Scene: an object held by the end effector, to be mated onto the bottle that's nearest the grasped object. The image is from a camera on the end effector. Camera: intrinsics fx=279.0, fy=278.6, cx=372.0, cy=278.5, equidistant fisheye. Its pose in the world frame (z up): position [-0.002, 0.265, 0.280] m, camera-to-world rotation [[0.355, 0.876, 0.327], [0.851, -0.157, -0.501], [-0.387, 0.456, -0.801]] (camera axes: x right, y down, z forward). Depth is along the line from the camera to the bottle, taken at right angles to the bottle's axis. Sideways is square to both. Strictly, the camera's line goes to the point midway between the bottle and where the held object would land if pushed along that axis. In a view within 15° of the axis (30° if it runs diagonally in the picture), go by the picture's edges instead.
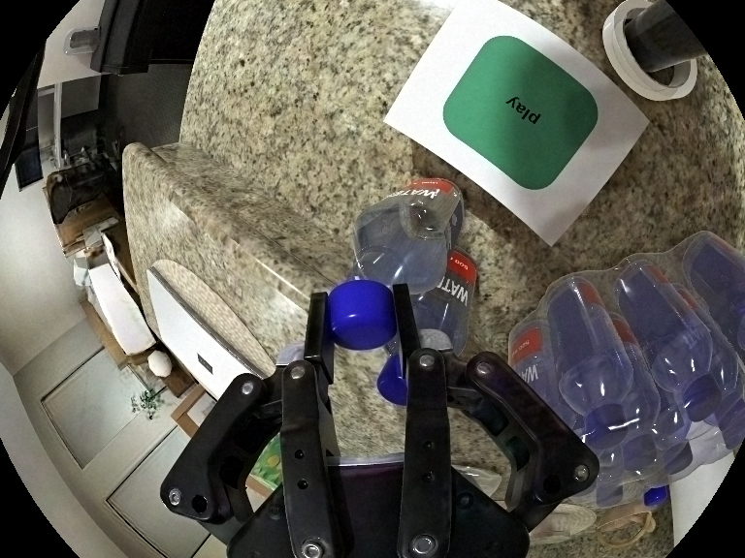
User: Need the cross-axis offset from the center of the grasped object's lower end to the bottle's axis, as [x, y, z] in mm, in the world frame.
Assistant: [-2.2, 0.5, 0.0]
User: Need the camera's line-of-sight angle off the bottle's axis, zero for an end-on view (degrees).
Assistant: 38
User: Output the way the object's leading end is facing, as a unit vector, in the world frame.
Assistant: [-0.47, -0.27, -0.84]
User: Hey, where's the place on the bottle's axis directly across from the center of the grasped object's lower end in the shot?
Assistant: (359, 296)
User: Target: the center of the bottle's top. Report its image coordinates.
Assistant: (369, 285)
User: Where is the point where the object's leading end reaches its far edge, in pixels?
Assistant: (345, 317)
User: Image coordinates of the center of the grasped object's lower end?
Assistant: (360, 300)
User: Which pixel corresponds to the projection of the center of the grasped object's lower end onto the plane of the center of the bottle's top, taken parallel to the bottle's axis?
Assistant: (370, 289)
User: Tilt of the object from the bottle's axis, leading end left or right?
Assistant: left
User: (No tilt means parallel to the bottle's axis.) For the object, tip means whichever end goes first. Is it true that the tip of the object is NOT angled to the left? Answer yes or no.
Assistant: no
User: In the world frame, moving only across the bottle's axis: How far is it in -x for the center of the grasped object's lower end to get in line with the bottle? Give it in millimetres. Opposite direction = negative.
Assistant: 2.2
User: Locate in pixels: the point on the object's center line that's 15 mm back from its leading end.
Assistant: (362, 328)
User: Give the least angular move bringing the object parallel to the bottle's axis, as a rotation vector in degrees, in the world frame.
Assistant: [17, -29, 0]
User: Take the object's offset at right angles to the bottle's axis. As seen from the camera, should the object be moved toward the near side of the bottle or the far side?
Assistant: near
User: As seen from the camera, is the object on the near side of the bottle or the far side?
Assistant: far
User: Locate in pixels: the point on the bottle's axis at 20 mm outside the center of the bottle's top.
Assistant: (351, 306)
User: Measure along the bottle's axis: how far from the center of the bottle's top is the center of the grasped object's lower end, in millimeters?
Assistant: 11.4 mm
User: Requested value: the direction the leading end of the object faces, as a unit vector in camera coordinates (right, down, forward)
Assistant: [-0.08, -0.75, 0.65]
